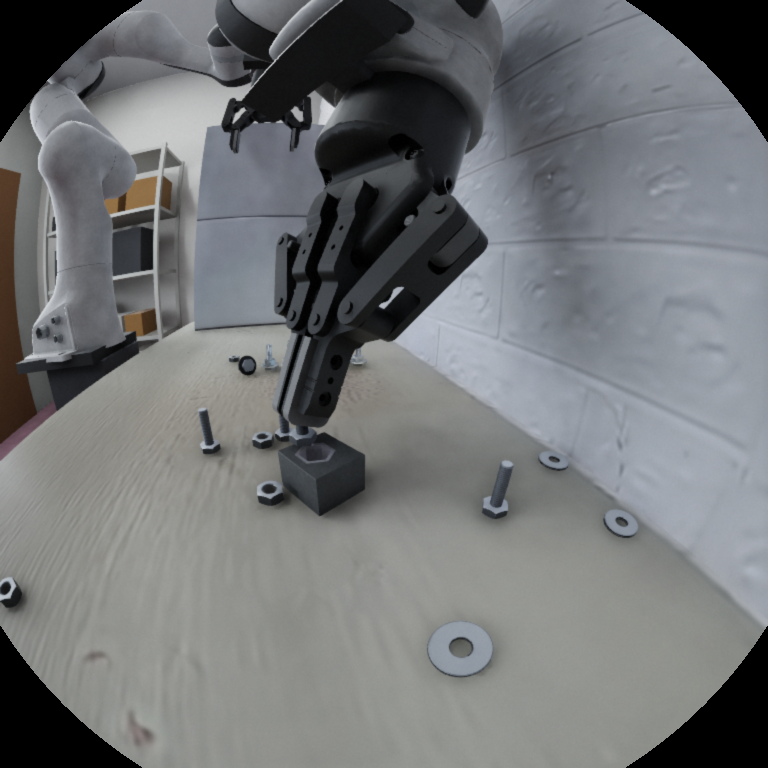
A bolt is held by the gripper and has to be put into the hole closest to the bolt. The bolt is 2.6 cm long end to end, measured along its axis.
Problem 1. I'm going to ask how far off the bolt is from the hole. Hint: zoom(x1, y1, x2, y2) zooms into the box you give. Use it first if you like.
zoom(250, 390, 360, 500)
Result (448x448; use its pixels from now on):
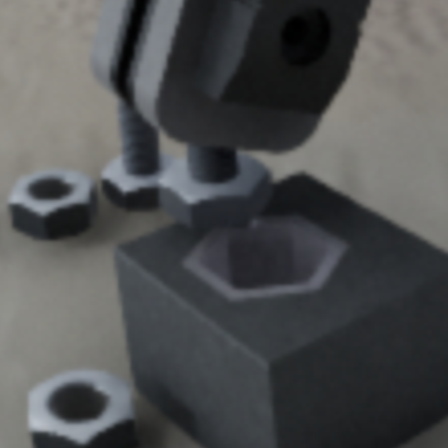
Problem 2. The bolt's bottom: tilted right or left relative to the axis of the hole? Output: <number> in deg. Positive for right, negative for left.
1
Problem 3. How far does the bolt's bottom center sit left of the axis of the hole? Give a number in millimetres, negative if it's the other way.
5.1
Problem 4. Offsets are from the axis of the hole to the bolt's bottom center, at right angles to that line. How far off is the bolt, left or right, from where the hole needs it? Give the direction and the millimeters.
5.1 mm left
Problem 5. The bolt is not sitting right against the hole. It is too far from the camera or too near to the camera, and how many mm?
Too far from the camera, by 9.0 mm.
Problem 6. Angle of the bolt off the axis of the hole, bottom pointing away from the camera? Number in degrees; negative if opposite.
-1
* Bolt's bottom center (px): (217, 204)
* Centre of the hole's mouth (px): (265, 254)
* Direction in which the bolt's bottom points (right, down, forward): [-0.02, 0.95, 0.32]
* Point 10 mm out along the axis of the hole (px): (260, 176)
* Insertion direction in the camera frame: [-0.04, 0.94, 0.34]
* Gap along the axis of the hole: 1.7 mm
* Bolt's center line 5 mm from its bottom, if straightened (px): (214, 167)
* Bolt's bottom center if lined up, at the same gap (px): (264, 241)
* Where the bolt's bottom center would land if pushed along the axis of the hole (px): (218, 217)
